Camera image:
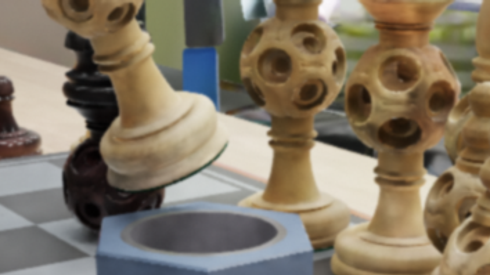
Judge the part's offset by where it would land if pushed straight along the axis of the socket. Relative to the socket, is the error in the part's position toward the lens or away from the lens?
Away from the lens

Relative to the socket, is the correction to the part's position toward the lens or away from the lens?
Toward the lens

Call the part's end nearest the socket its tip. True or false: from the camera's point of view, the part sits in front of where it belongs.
False

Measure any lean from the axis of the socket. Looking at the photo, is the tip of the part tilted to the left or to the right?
To the right.

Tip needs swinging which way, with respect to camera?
Toward the camera.

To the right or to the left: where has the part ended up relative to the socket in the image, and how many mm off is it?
To the left, 7.1 mm

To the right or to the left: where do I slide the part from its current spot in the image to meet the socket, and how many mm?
To the right, 7.1 mm
